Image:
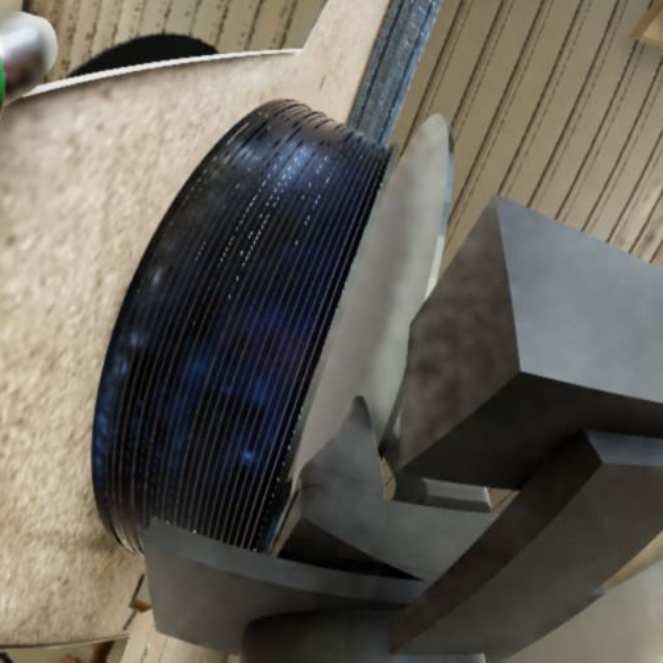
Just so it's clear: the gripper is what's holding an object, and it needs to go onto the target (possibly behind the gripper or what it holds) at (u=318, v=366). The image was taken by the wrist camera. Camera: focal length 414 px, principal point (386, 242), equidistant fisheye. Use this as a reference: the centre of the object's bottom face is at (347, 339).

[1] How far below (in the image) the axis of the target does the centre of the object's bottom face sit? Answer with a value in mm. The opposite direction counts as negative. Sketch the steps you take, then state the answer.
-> Leading end at (347, 339), target at (318, 366)
Gap along the axis ≈ 12.7 mm
Pushed straight on, it lands at (329, 333)
Its miss has a component of 34.5 px up in the image
Scale that way ≈ 1.47 px/mm
Offset = 34.5 / 1.47 = 23.5 mm
Answer: -23.5
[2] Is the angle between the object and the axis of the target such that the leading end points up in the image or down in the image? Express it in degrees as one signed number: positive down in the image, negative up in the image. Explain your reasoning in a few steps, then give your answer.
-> Leading end at (347, 339)
10 mm back along its center line: (362, 344)
If it were straight, that would be at (361, 344)
The difference has a component of 0.5 px up in the image
At about 1.47 px/mm, that's 0.5 / 1.47 = 0.3 mm
Its rear end leans asin(0.3 / 10) = 2° that way, so its leading end points down in the image
Answer: +2
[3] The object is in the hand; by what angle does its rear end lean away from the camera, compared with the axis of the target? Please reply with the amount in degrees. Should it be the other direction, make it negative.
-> +4
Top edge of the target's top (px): (389, 166)
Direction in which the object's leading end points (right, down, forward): [-0.93, -0.33, -0.14]
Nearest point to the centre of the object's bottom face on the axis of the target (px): (336, 372)
